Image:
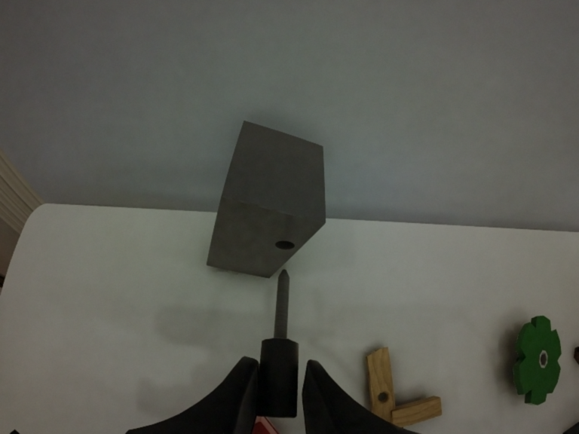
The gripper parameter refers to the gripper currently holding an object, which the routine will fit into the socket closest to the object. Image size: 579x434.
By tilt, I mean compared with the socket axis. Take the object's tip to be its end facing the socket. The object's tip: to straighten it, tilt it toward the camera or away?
Toward, by 14°.
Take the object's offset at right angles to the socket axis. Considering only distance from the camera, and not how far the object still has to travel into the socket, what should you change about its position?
Move it closer to the camera
